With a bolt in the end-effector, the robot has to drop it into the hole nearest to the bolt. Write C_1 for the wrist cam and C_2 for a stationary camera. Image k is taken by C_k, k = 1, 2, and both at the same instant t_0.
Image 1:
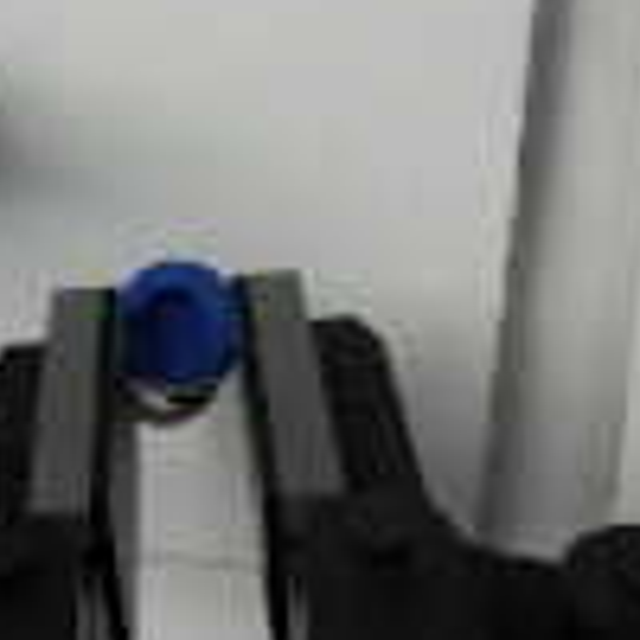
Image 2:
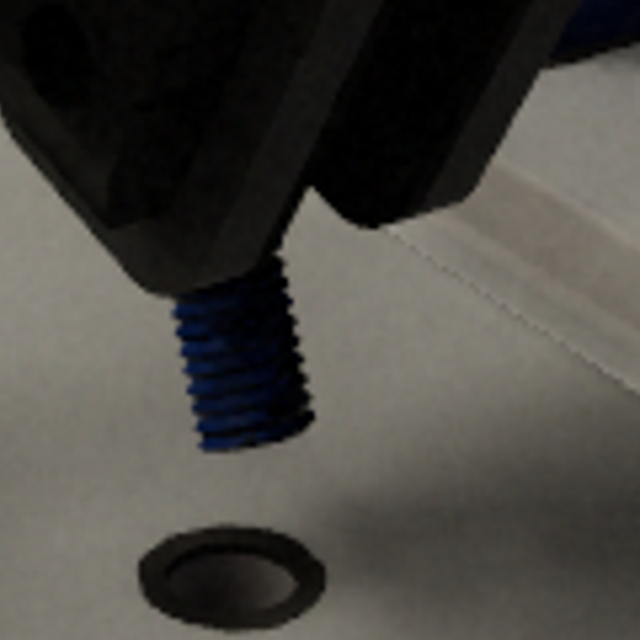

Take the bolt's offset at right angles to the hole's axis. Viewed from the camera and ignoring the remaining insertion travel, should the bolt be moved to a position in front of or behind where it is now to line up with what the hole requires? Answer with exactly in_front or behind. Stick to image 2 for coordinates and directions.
in_front
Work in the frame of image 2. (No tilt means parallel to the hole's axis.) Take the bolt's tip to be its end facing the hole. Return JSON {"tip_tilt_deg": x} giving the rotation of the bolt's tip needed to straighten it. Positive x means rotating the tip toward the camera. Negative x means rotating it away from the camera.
{"tip_tilt_deg": -19}
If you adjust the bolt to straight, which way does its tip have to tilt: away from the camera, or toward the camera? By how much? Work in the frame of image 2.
Away from the camera, 19 degrees
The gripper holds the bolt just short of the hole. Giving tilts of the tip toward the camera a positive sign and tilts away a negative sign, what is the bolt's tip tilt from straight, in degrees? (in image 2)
+19°
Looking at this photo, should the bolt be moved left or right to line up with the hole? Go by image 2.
It should be moved left.
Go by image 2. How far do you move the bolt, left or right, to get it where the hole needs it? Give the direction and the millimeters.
2 mm left
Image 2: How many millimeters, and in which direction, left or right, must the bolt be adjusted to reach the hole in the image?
2 mm, left
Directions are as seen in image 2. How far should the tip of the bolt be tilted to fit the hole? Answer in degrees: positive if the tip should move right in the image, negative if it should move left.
-12°
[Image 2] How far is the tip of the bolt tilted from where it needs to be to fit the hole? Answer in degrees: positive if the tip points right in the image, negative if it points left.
+12°
